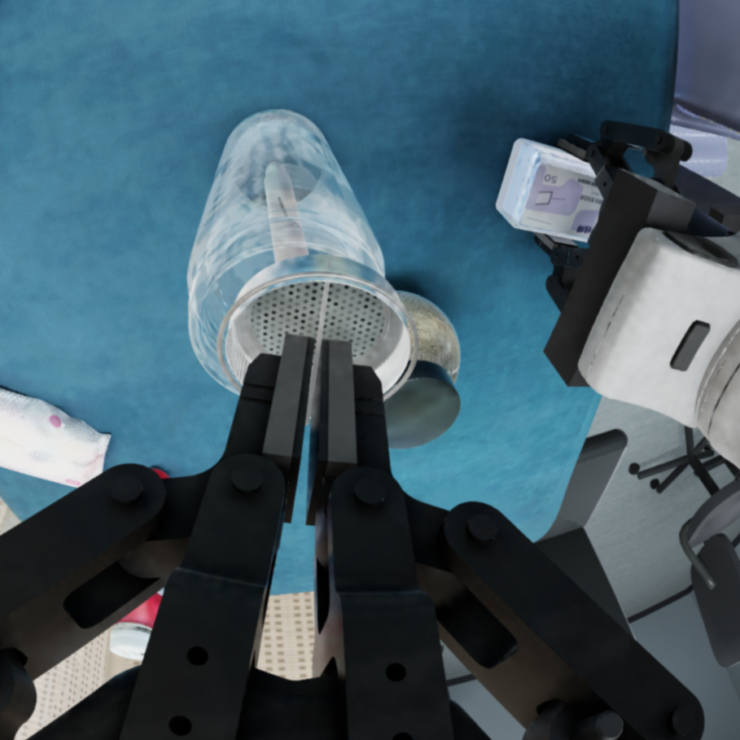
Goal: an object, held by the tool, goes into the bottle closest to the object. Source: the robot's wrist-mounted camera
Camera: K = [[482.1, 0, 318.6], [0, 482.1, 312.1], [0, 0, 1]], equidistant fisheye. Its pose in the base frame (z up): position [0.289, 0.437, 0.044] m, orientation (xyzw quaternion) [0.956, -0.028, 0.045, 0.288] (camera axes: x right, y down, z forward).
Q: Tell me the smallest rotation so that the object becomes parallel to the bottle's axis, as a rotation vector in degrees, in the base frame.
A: [-6, 6, 0]
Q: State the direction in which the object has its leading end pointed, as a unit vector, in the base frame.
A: [0.10, 0.10, -0.99]
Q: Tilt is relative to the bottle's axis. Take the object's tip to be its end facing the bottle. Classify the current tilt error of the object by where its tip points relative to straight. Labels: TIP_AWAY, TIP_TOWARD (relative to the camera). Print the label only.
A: TIP_TOWARD
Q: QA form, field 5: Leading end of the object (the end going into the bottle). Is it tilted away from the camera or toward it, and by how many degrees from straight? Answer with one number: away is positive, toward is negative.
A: -5.5°
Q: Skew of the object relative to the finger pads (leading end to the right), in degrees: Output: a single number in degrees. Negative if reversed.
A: -3.5
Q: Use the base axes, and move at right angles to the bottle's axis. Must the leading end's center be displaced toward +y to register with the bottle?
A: no
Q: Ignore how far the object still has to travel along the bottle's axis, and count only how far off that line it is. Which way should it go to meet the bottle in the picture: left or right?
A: Left
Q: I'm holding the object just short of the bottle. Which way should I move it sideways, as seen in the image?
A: Left.
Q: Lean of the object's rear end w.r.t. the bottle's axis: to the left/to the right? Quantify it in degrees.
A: left, 6.0°
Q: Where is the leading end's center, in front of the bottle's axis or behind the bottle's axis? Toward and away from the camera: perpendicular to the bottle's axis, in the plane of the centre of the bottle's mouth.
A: in front
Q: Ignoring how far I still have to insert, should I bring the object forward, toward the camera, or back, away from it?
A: I should bring it back.
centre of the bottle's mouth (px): (291, 332)
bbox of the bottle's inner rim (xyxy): [197, 248, 383, 399]
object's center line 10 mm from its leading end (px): (317, 347)
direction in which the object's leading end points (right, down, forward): [-0.01, -0.63, 0.77]
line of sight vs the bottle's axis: 35.8°
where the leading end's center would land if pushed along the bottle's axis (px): (315, 311)
